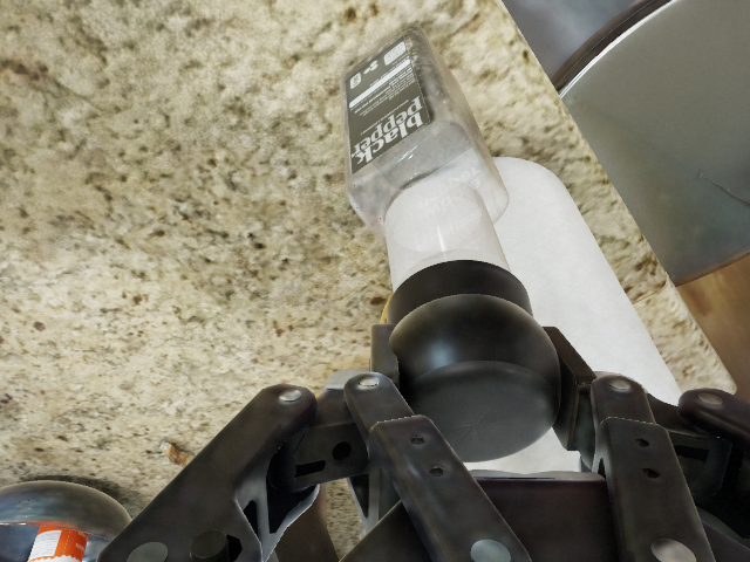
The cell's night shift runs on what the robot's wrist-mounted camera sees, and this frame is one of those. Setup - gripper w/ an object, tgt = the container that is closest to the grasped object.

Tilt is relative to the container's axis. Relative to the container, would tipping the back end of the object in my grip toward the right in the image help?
Yes

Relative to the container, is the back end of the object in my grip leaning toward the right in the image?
No

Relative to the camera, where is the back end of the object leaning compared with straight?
Toward the camera

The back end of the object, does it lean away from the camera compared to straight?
No

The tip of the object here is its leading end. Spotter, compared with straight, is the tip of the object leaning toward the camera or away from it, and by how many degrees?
Away from the camera, 4°
